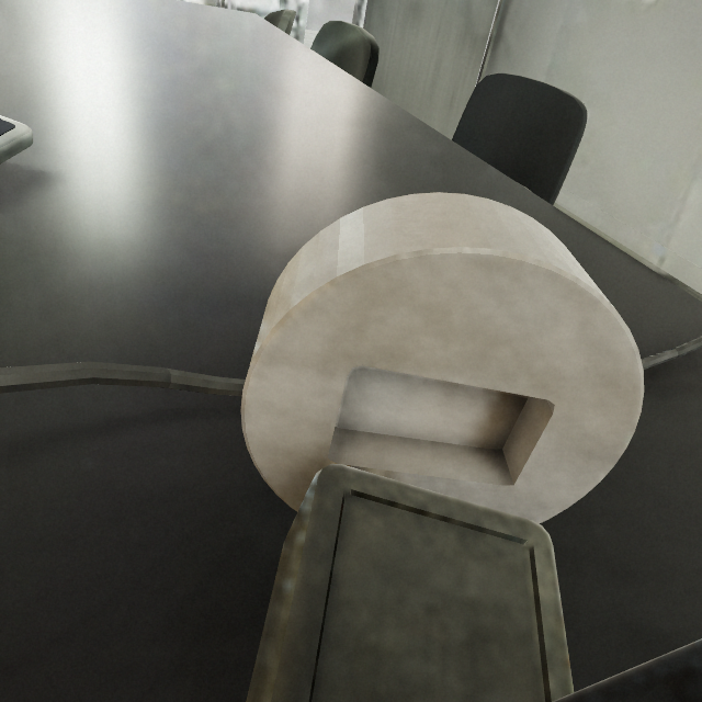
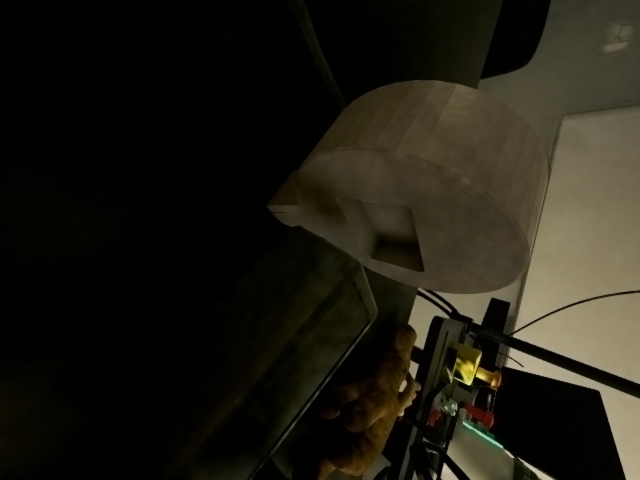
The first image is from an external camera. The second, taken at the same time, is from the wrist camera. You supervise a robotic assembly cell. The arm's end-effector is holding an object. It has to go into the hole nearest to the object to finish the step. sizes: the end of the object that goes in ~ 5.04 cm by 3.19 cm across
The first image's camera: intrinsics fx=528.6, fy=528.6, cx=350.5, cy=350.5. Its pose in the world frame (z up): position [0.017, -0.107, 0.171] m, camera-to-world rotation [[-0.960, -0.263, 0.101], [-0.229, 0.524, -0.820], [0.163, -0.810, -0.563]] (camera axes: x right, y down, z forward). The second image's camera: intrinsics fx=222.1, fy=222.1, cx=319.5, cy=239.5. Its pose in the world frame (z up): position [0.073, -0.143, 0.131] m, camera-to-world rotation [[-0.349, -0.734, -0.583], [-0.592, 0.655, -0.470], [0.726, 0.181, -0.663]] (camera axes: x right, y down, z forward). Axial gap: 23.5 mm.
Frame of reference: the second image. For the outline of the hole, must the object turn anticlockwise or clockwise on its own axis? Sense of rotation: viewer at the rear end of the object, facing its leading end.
Anticlockwise

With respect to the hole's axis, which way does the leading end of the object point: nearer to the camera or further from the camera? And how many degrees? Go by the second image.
1 degree nearer

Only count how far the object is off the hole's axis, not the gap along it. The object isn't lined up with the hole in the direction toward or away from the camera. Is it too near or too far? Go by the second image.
Too near
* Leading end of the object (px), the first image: (413, 521)
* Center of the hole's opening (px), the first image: (438, 431)
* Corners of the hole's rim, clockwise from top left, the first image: (350, 363), (561, 398), (512, 488), (326, 462)
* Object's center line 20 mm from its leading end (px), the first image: (408, 618)
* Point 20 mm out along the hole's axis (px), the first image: (449, 495)
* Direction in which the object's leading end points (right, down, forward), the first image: [0.13, -0.68, 0.72]
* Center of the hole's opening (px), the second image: (384, 238)
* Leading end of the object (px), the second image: (344, 271)
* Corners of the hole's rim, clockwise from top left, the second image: (334, 197), (410, 204), (427, 274), (369, 258)
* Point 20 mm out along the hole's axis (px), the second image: (365, 275)
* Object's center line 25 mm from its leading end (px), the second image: (304, 318)
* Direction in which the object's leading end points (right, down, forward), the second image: [0.66, -0.70, 0.27]
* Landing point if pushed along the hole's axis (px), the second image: (368, 227)
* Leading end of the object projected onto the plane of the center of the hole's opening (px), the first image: (405, 444)

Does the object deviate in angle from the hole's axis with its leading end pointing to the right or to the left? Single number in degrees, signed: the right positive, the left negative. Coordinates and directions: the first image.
8

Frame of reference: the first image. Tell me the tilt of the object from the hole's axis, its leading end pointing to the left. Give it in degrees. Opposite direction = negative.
-8
